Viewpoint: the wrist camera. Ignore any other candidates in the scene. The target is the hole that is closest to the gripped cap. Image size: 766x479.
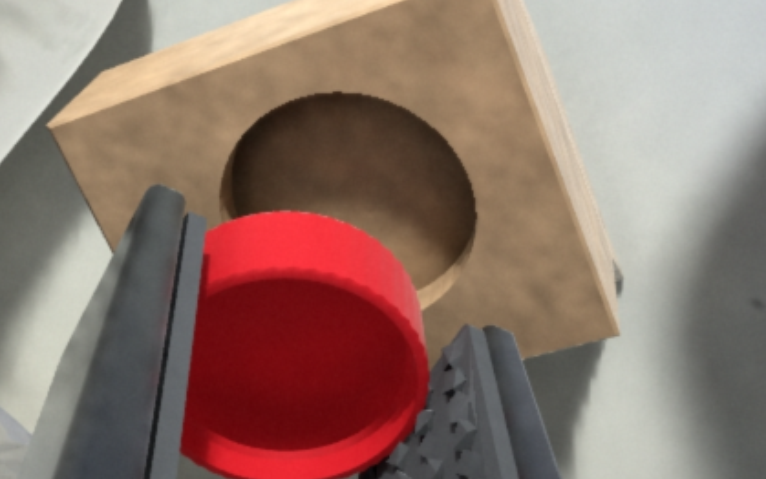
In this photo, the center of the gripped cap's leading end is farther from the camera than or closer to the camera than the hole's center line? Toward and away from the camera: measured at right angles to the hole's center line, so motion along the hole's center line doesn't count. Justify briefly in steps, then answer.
Leading end at (286, 318), hole at (345, 214)
Gap along the axis ≈ 31.7 mm
Pushed straight in, it lands at (332, 200)
Its miss has a component of 9.0 px closer to the camera
Scale that way ≈ 6.46 px/mm
Offset = 9.0 / 6.46 = 1.4 mm
Answer: Closer
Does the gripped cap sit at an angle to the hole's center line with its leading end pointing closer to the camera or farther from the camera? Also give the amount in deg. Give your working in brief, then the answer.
Leading end at (286, 318)
10 mm back along its center line: (285, 376)
If it were straight, that would be at (267, 367)
The difference has a component of 4.0 px farther from the camera
At about 7.77 px/mm, that's 4.0 / 7.77 = 0.5 mm
Its rear end leans asin(0.5 / 10) = 3° that way, so its leading end points closer to the camera
Answer: Closer, 3°
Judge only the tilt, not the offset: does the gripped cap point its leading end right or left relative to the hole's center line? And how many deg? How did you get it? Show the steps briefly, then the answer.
Leading end at (286, 318)
10 mm back along its center line: (285, 376)
If it were straight, that would be at (267, 367)
The difference has a component of 20.4 px right
At about 9.46 px/mm, that's 20.4 / 9.46 = 2.2 mm
Its rear end leans asin(2.2 / 10) = 13° that way, so its leading end points left
Answer: Left, 13°
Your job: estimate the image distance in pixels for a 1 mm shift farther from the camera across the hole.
6.4
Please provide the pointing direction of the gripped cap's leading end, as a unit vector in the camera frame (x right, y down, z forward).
[0.00, -0.51, 0.86]
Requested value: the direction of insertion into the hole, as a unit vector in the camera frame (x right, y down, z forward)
[0.19, -0.41, 0.89]
